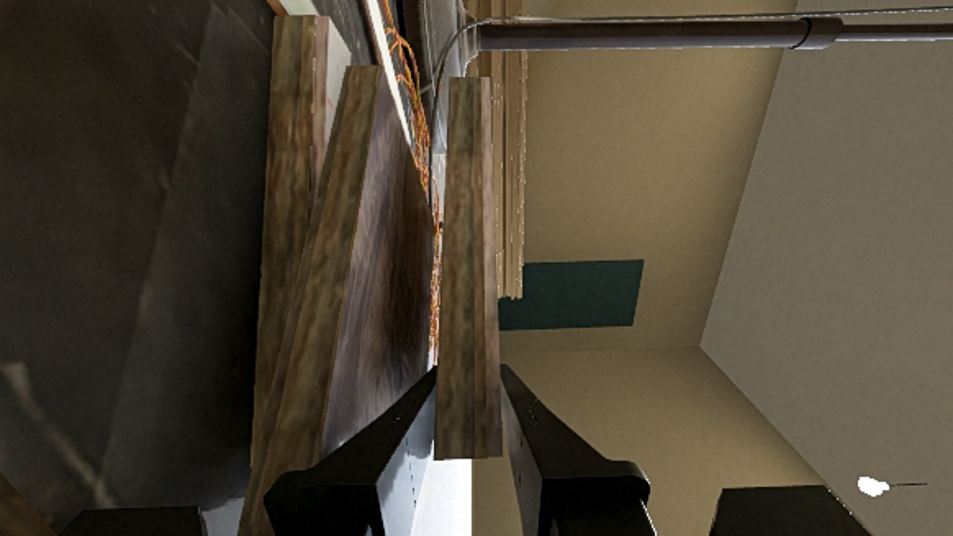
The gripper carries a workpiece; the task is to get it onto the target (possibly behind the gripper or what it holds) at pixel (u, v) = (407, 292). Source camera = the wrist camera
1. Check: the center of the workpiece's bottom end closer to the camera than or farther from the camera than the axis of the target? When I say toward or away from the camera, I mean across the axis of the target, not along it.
farther
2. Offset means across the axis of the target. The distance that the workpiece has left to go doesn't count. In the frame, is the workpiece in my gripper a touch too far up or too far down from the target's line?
up
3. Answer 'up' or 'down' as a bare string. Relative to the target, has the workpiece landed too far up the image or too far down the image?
up
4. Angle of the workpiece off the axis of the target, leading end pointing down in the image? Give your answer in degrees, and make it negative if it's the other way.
-1
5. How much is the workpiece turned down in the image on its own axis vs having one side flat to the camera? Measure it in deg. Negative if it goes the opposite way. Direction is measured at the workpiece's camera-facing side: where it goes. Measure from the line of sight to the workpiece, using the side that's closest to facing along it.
-19
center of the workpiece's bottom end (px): x=457, y=275
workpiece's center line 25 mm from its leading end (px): x=489, y=274
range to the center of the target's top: 23.1 cm
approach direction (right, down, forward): [-1.00, 0.03, -0.02]
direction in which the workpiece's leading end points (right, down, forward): [-1.00, 0.01, -0.03]
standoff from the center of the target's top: 32 mm
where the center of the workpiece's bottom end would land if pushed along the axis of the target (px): x=415, y=276
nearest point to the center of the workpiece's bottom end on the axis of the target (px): x=454, y=291
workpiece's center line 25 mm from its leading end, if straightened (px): x=489, y=274
